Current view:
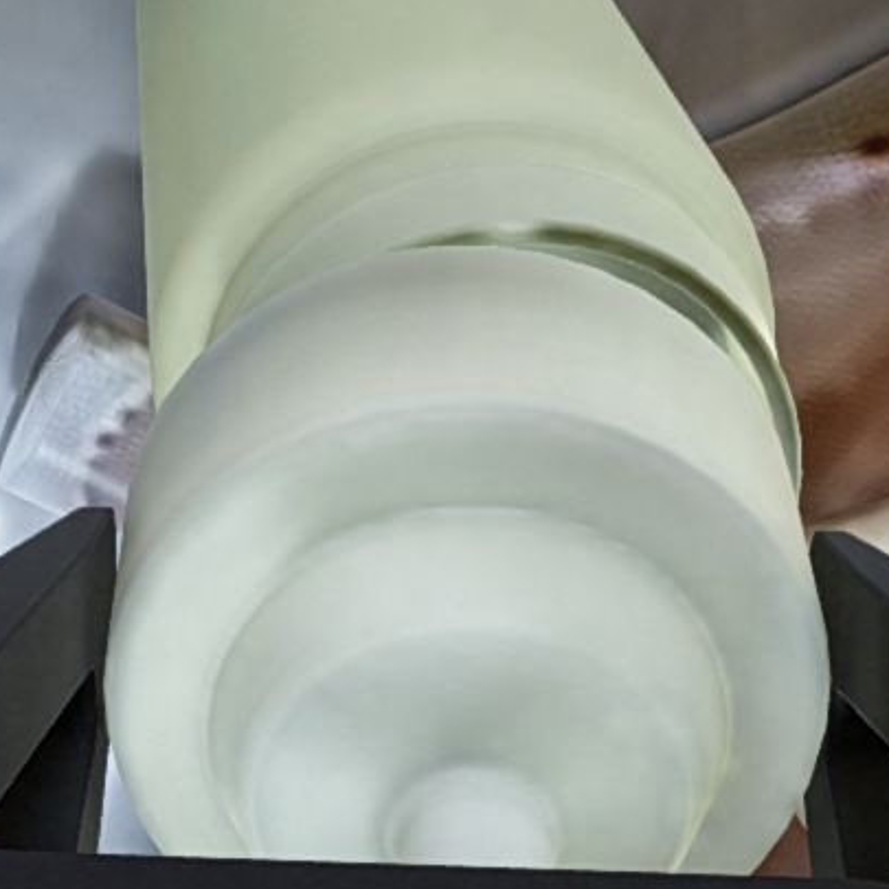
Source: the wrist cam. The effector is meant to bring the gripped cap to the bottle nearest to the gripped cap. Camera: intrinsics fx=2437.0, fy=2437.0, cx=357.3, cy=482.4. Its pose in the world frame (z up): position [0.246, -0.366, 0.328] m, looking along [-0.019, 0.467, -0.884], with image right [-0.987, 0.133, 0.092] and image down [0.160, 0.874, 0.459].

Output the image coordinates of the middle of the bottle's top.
(509, 502)
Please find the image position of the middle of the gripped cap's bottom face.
(458, 547)
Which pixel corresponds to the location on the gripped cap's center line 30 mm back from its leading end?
(468, 773)
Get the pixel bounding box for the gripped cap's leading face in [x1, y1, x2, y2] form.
[125, 243, 792, 812]
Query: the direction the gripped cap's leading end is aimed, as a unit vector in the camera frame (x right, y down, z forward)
[0.01, -0.51, 0.86]
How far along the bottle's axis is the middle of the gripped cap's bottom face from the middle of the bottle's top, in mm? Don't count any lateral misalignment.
5.2 mm
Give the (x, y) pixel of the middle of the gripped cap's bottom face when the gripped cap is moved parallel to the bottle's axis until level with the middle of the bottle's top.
(450, 517)
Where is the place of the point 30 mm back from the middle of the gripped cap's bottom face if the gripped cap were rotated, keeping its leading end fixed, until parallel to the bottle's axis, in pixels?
(513, 754)
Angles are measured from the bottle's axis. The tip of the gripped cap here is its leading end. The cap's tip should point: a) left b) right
a
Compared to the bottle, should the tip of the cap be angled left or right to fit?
Left.
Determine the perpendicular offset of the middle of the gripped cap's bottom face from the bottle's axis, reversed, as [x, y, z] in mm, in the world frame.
[-5.0, -0.6, 0.0]
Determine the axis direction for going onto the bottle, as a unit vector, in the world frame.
[0.00, 0.00, -1.00]
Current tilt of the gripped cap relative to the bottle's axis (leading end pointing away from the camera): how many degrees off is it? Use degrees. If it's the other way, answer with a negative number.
-1.3
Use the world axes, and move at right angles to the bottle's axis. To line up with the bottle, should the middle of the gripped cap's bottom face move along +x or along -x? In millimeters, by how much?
-x, 5.0 mm
